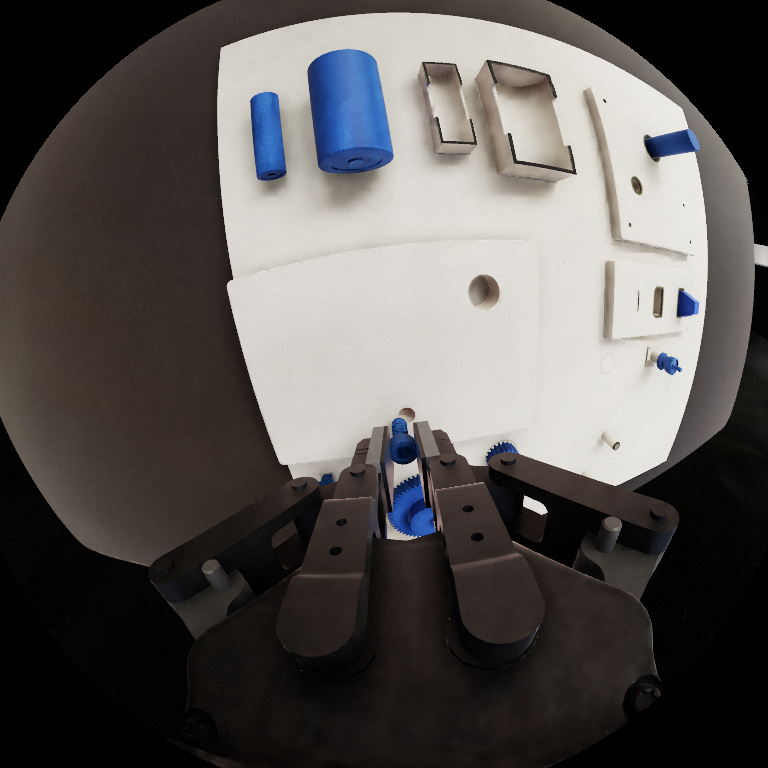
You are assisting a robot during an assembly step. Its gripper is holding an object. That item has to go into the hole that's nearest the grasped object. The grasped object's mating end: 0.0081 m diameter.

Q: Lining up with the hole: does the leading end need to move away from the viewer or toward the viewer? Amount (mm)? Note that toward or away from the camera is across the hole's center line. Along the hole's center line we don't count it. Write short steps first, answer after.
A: Leading end at (399, 424), hole at (406, 415)
Gap along the axis ≈ 1.5 mm
Pushed straight in, it lands at (398, 422)
Its miss has a component of 5.3 px away from the viewer
Scale that way ≈ 1.64 px/mm
Offset = 5.3 / 1.64 = 3.2 mm
Answer: 3.2 mm toward
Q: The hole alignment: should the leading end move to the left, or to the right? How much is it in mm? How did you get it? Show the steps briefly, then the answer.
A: Leading end at (399, 424), hole at (406, 415)
Gap along the axis ≈ 1.5 mm
Pushed straight in, it lands at (398, 422)
Its miss has a component of 8.9 px to the left
Scale that way ≈ 1.92 px/mm
Offset = 8.9 / 1.92 = 4.6 mm
Answer: 4.6 mm right
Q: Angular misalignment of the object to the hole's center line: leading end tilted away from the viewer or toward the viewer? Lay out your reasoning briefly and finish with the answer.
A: If it were straight, the object would be seen about 32° from end-on
It's seen about 28° from end-on
Its back end leans 32 - 28 = 4° toward the viewer, so its leading end points away from the viewer
Answer: Away
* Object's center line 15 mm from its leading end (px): (401, 438)
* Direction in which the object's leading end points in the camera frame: [-0.03, -0.33, 0.94]
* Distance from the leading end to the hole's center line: 5.7 mm
